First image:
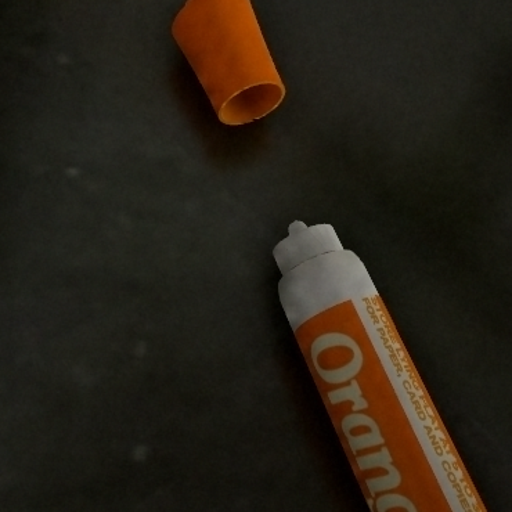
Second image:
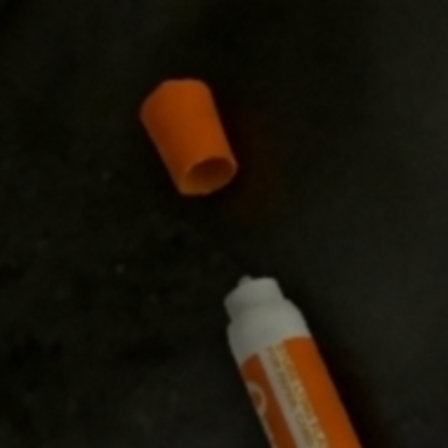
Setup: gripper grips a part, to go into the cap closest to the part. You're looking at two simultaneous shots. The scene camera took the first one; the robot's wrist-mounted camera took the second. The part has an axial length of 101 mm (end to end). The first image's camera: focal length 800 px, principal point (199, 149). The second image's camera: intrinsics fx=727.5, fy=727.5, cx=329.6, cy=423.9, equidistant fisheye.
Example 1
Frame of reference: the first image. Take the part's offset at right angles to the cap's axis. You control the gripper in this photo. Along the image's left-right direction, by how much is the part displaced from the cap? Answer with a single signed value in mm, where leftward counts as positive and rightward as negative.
+2.5 mm

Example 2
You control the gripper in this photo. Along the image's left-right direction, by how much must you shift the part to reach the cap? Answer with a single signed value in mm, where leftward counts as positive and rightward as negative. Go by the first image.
-2.5 mm
